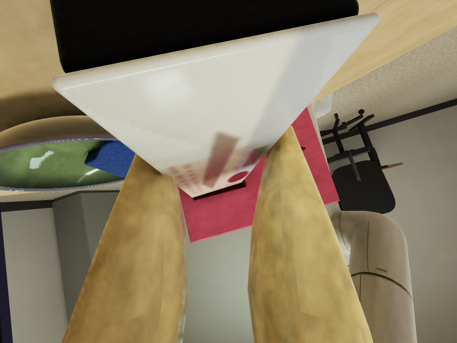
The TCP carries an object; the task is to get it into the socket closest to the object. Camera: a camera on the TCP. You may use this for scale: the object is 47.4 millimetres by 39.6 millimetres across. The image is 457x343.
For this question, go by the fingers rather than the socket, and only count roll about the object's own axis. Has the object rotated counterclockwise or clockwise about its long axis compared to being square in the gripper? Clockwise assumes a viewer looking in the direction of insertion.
counterclockwise
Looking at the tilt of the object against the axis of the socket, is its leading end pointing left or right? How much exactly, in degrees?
left, 1°
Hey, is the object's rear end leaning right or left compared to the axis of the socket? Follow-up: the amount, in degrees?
right, 1°
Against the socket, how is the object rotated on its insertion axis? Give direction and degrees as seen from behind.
Anticlockwise 3°
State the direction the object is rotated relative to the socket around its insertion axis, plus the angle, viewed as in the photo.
counterclockwise, 3°
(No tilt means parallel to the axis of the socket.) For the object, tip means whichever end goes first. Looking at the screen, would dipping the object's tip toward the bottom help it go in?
No
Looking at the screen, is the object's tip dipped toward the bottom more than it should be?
Yes
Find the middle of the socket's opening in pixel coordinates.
(214, 170)
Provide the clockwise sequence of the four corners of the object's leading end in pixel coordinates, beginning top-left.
(180, 157), (229, 144), (241, 182), (191, 197)
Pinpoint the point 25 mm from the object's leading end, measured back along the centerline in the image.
(210, 162)
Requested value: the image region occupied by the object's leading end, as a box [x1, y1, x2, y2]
[180, 144, 241, 197]
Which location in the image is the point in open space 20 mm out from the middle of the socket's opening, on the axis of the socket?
(214, 166)
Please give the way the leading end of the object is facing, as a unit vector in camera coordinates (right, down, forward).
[-0.07, 0.22, 0.97]
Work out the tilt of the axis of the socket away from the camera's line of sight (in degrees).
10°
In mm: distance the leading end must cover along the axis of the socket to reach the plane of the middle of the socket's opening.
Unclear when looking along the axis: roughly 0 to 15 mm. A look from the side would settle it.
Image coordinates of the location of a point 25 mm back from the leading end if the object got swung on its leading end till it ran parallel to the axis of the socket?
(210, 164)
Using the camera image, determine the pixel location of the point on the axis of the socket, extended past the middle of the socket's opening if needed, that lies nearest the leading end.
(214, 170)
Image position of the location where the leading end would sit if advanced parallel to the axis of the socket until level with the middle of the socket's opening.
(211, 170)
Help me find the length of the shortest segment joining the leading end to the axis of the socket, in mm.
3.0 mm
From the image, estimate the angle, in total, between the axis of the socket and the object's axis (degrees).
3°
